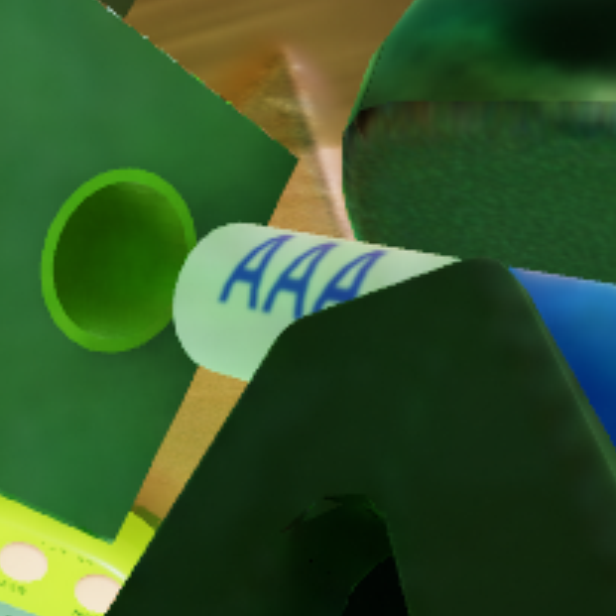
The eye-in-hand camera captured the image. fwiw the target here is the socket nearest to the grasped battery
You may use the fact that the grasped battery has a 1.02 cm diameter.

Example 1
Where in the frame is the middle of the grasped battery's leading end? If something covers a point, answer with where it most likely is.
[229, 295]

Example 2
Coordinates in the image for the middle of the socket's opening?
[122, 259]

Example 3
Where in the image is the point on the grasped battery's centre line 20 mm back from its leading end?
[440, 344]

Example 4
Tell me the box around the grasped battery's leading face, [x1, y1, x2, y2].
[168, 222, 285, 369]

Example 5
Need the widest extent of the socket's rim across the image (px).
161

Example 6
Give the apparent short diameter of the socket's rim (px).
130

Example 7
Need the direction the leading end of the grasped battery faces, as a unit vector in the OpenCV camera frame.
[-0.73, -0.01, 0.69]

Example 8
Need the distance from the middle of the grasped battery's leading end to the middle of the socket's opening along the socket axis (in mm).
9.7

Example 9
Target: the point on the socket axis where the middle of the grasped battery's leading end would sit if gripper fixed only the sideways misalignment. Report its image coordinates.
[203, 277]

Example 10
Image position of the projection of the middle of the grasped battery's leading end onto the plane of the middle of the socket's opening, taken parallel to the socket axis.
[148, 277]

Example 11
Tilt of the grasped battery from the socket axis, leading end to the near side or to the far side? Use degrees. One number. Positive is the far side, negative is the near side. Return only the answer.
0

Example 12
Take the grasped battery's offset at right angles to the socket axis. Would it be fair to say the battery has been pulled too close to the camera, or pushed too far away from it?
pushed

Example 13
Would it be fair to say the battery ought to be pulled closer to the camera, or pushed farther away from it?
pulled
